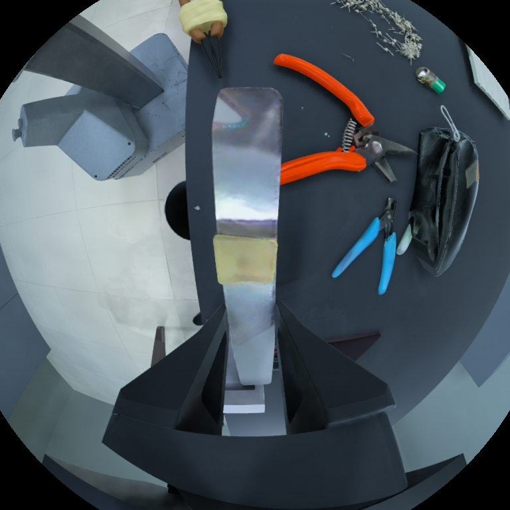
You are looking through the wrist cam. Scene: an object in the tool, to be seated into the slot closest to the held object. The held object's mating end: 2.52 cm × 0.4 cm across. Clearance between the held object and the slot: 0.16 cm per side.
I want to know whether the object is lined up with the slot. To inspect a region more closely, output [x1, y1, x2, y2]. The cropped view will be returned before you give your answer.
[190, 300, 320, 430]
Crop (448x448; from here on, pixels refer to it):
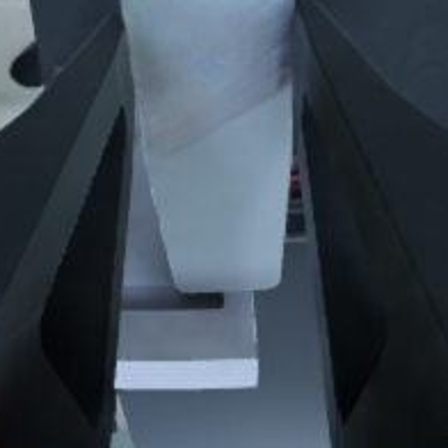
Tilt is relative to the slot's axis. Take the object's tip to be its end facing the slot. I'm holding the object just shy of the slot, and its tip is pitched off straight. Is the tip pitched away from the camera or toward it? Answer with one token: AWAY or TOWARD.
AWAY
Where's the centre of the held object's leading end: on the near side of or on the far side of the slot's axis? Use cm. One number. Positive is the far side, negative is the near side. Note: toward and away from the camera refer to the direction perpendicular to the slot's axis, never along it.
0.08
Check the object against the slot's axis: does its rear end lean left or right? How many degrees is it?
Left, 1°
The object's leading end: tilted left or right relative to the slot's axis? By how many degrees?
Right, 1°
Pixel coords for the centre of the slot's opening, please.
(165, 297)
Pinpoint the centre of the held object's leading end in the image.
(225, 286)
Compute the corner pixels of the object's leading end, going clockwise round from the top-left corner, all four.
(179, 280), (271, 277), (272, 291), (179, 294)
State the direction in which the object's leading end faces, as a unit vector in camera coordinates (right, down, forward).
[0.02, 0.89, 0.46]
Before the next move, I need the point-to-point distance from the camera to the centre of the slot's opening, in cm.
18.3 cm
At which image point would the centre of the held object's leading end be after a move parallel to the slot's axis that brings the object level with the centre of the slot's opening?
(225, 290)
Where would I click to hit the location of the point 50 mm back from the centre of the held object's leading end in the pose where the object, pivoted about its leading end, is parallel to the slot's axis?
(221, 160)
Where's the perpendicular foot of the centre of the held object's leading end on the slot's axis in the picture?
(164, 293)
